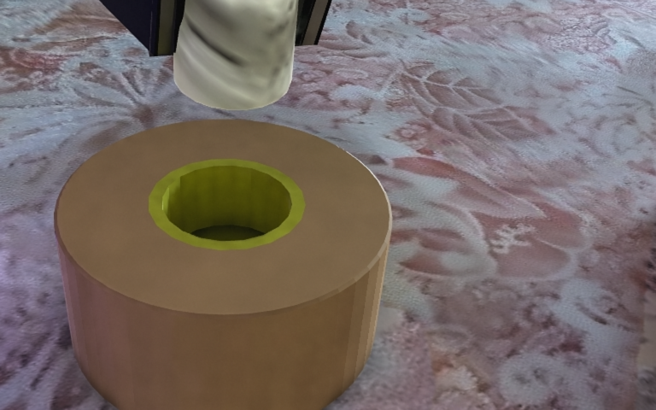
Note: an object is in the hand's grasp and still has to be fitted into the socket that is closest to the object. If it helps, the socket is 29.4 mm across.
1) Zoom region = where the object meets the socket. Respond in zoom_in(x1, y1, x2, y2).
zoom_in(40, 0, 400, 360)
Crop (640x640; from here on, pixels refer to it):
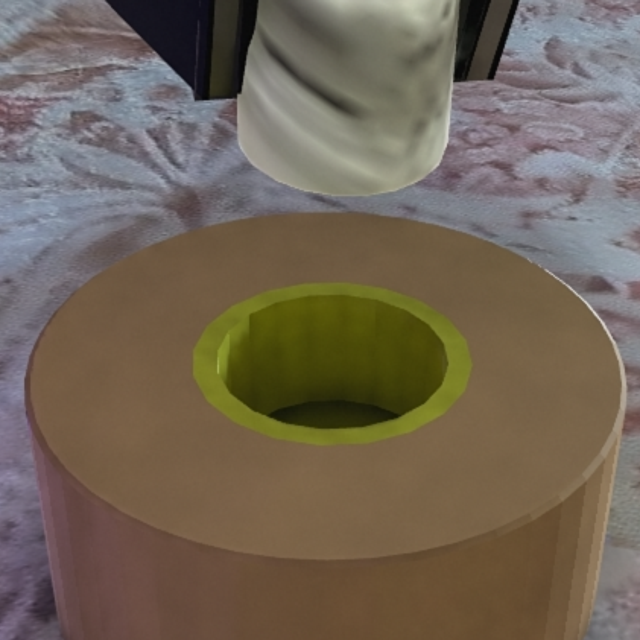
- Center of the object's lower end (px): (342, 148)
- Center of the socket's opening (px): (333, 357)
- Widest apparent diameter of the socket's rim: 229 px
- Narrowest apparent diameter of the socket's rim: 133 px
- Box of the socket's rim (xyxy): [217, 295, 446, 428]
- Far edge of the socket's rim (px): (334, 294)
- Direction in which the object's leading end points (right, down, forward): [-0.10, 0.79, 0.61]
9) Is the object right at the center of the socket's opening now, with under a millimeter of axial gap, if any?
No
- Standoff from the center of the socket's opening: 25.1 mm
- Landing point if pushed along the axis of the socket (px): (340, 315)
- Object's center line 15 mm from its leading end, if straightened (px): (343, 34)
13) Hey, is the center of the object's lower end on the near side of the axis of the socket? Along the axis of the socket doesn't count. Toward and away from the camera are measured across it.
No
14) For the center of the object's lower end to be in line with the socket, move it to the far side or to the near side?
Near side
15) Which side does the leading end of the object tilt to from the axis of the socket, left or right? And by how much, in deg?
Left, 1°
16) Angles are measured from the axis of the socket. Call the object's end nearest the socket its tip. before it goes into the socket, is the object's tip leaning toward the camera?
no
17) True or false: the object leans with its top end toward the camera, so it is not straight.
True
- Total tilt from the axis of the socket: 2°
